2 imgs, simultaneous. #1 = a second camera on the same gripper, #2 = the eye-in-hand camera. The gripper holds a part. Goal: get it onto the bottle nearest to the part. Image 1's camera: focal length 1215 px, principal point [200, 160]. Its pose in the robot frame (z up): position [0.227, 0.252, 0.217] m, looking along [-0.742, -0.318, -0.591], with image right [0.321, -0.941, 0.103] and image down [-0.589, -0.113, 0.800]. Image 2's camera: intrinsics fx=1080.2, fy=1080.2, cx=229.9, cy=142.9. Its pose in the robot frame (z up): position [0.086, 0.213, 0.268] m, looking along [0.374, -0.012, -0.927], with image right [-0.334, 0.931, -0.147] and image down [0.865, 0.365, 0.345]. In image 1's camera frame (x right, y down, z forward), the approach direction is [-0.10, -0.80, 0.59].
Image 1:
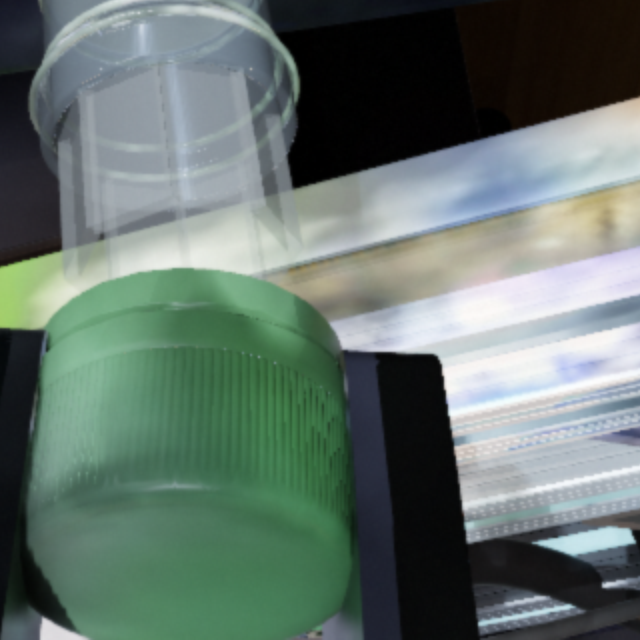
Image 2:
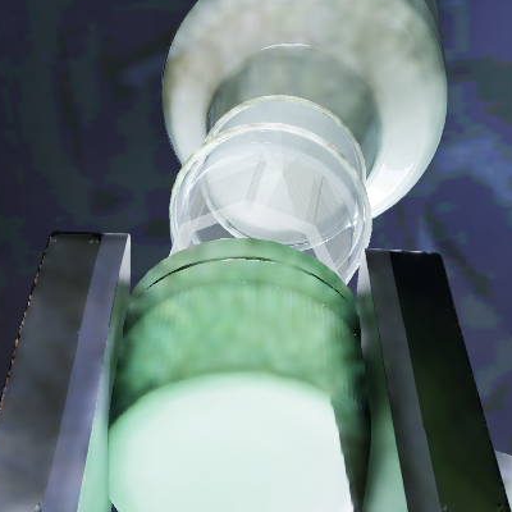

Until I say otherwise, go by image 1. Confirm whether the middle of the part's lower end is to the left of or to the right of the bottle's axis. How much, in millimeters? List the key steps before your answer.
Leading end at [189, 366], bottle at [183, 263]
Gap along the axis ≈ 10.1 mm
Pushed straight on, it lands at [178, 260]
Its miss has a component of 5.0 px to the left
Scale that way ≈ 11.62 px/mm
Offset = 5.0 / 11.62 = 0.4 mm
Answer: Left, 0.4 mm
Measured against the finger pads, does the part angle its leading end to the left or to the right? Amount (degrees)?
0°
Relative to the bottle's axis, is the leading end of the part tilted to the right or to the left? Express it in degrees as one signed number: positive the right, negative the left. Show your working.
Leading end at [189, 366]
10 mm back along its center line: [186, 475]
If it were straight, that would be at [202, 484]
The difference has a component of 14.7 px to the left
At about 13.24 px/mm, that's 14.7 / 13.24 = 1.1 mm
Its tail end leans asin(1.1 / 10) = 6° that way, so its leading end points to the right
Answer: 6
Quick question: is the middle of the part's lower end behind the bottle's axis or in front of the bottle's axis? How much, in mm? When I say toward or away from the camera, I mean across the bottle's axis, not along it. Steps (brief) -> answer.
Image 1: leading end at [189, 366], bottle at [183, 263]
Image 2: leading end at [242, 337], bottle at [250, 285]
Let g be the gap along the axis, d the offset away from image 1's camera, and s the offset to the right in image 1
s ≈ -0.4 mm
In image 1 it looks 8.3 mm out along the axis: 0.85 g + 0.52 d = 8.3
In image 2 it looks 5.3 mm out along the axis: 0.48 g - 0.85 d + 0.23 s = 5.3
Solving: g = 10.1 mm, d = -0.6 mm
Answer: In front, 0.6 mm
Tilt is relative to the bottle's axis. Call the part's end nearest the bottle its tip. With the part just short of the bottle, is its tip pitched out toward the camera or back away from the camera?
Back away from the camera
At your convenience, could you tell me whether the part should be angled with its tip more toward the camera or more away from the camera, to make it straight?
Toward
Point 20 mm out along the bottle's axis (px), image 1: [208, 485]
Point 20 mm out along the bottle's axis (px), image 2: [223, 385]
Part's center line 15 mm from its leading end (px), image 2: [239, 444]
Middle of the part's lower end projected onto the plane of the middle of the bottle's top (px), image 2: [254, 290]
